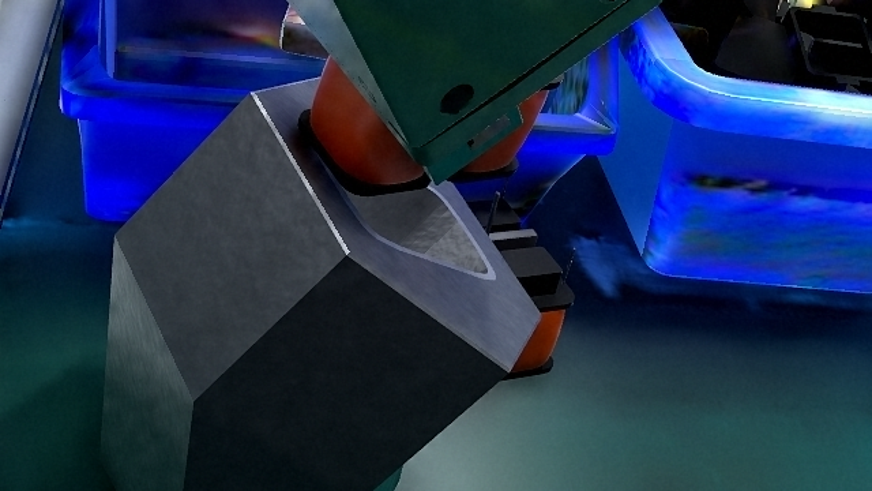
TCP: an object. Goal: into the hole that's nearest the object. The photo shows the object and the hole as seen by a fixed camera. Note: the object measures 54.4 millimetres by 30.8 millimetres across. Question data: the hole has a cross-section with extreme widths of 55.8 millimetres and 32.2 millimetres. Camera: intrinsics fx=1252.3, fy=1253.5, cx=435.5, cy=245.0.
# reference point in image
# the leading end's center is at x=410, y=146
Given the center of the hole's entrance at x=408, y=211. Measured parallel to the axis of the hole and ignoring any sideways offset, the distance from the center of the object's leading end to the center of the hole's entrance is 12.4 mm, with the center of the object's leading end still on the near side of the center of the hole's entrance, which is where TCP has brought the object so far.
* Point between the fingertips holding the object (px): x=426, y=89
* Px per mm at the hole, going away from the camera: 1.2
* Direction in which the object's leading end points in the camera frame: [-0.35, 0.72, 0.60]
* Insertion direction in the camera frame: [-0.70, 0.65, 0.30]
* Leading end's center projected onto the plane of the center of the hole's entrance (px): x=375, y=180
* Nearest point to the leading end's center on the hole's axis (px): x=443, y=178

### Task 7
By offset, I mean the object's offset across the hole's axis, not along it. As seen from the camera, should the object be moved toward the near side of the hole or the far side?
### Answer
far

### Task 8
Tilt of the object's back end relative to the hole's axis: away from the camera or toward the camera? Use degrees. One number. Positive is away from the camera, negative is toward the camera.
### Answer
-20

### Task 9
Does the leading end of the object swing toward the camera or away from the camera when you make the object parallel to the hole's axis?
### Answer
Toward

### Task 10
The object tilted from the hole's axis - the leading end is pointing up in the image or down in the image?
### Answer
Down

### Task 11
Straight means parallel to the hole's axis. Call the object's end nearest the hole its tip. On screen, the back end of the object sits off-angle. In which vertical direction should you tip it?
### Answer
Down
